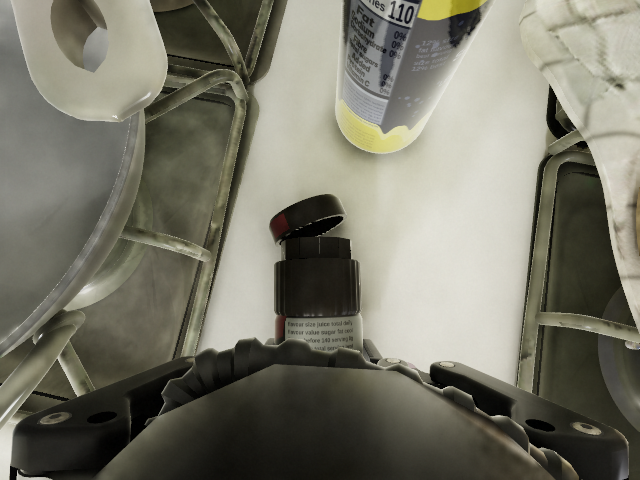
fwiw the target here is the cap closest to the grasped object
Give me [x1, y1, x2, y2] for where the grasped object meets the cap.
[230, 170, 470, 410]
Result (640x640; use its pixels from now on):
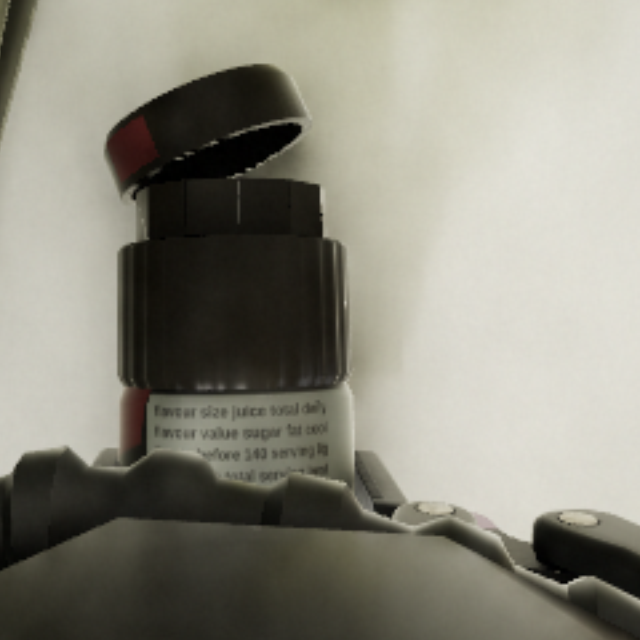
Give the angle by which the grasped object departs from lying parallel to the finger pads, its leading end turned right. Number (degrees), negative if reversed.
-3
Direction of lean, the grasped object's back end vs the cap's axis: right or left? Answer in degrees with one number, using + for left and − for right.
21
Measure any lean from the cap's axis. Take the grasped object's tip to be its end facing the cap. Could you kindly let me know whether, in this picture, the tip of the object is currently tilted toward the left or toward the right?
The tip is tilted toward the right.
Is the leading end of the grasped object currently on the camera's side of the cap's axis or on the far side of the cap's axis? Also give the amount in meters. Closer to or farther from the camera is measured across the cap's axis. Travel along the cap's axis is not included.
Can't tell exactly from this view: somewhere between 0.0190 m to the camera's side and 0.0070 m to the camera's side. A closer look or another angle would help.
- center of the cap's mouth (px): (218, 164)
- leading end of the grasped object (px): (231, 192)
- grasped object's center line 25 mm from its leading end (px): (234, 326)
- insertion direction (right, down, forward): [-0.38, -0.91, 0.17]
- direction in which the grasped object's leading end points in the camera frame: [-0.02, -0.99, 0.15]
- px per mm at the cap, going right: 5.0
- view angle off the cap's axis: 79°
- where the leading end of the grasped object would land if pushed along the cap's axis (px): (215, 154)
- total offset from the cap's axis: 0.0094 m
